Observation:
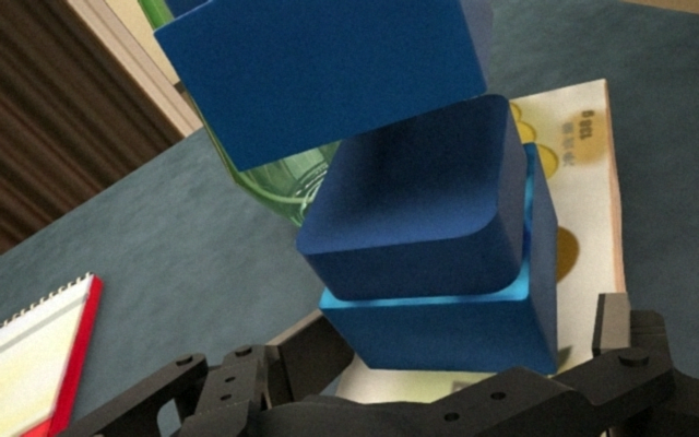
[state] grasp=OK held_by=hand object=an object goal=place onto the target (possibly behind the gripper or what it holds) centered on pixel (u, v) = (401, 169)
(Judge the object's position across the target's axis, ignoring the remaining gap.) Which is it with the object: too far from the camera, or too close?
Too far from the camera, 8.1 mm.
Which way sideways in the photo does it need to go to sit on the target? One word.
left
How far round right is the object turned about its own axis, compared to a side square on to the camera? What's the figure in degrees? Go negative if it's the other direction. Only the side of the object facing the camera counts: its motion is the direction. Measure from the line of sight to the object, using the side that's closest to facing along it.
-19
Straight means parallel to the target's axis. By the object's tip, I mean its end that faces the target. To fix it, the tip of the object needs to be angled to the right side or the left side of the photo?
It needs to be angled to the right side.
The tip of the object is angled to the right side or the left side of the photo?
It is angled to the left side.
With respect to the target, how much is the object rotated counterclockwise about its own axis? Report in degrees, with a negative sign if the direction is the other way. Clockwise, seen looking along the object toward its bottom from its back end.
6
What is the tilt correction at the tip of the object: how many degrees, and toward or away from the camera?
9° away from the camera
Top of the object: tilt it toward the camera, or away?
Toward
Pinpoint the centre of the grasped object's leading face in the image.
(375, 86)
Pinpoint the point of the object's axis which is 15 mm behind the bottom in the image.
(353, 34)
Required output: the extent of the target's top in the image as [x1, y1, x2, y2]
[285, 86, 511, 256]
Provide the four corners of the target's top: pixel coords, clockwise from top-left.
(343, 131), (511, 86), (495, 232), (285, 256)
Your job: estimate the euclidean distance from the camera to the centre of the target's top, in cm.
14.2 cm
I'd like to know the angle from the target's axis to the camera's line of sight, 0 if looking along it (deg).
57
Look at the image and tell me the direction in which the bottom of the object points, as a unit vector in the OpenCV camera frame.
[0.41, 0.79, 0.45]
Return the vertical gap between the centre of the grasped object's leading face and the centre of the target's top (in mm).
23.0
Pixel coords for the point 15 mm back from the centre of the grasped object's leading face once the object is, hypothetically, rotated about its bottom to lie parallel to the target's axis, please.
(351, 37)
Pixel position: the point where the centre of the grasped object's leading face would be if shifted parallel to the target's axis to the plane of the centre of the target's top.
(407, 150)
